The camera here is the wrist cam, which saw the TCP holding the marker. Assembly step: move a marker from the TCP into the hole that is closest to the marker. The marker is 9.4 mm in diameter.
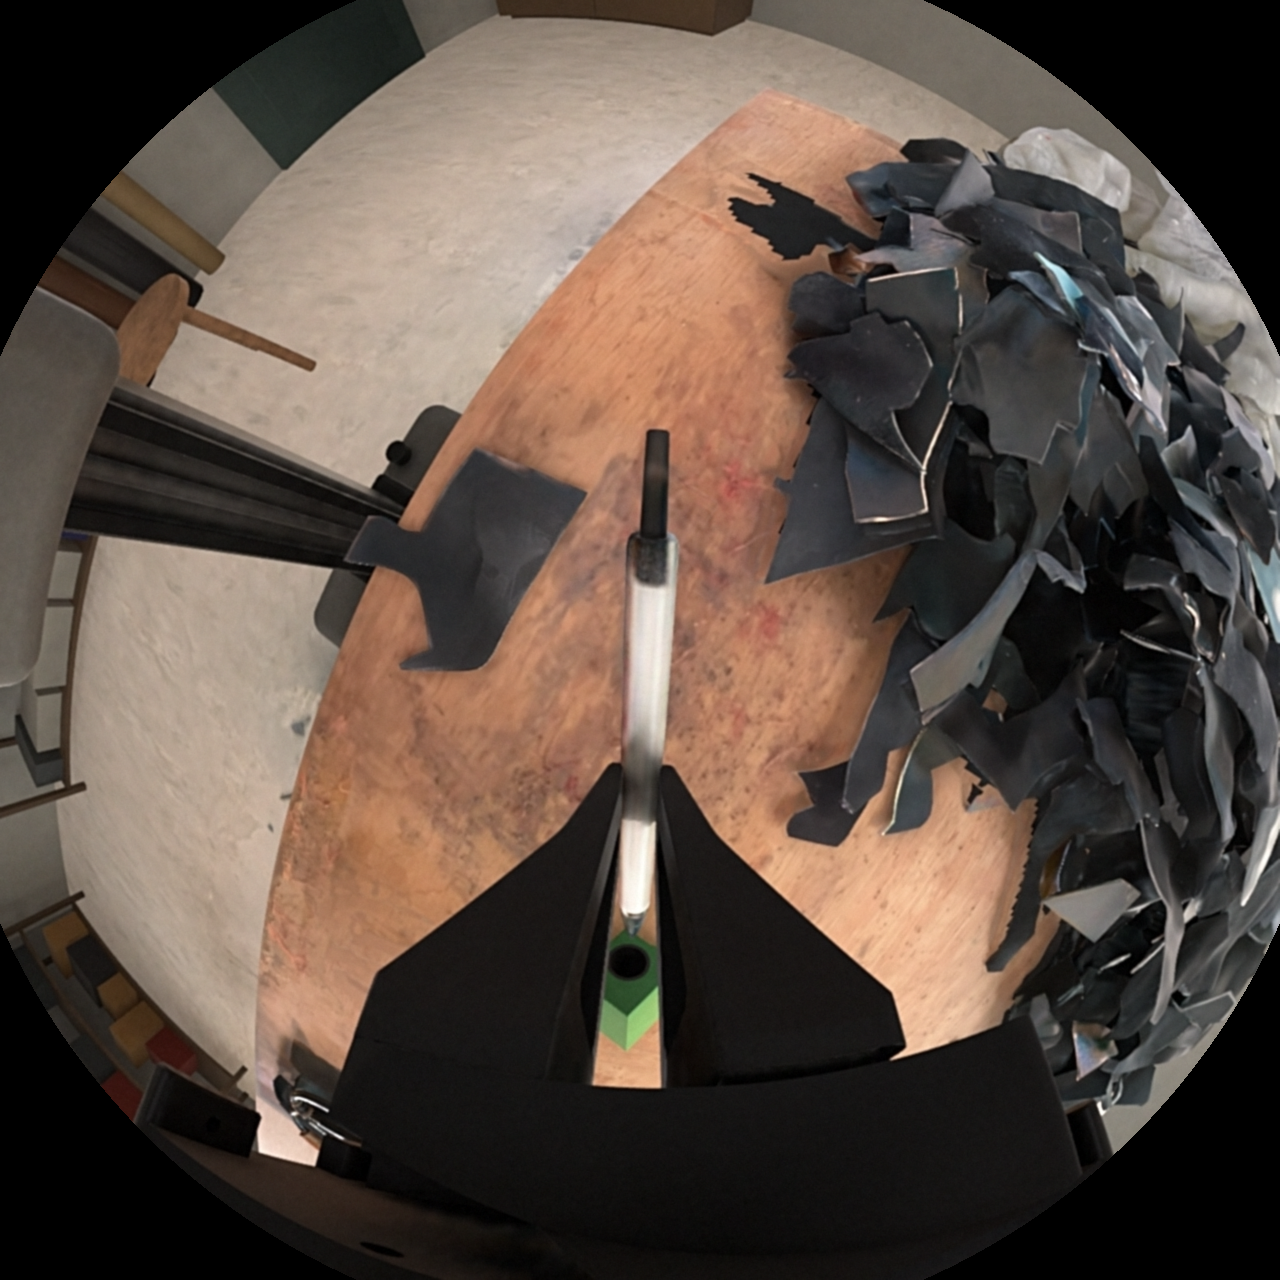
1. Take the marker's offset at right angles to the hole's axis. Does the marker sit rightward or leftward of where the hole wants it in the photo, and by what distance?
Rightward, 0.8 mm

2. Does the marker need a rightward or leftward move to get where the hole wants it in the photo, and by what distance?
Leftward, 0.8 mm

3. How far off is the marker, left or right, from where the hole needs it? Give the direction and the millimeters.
0.8 mm right

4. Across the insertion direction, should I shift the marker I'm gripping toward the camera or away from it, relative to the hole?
I should shift it toward the camera.

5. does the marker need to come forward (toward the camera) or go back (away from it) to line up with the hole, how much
forward, 0.7 mm
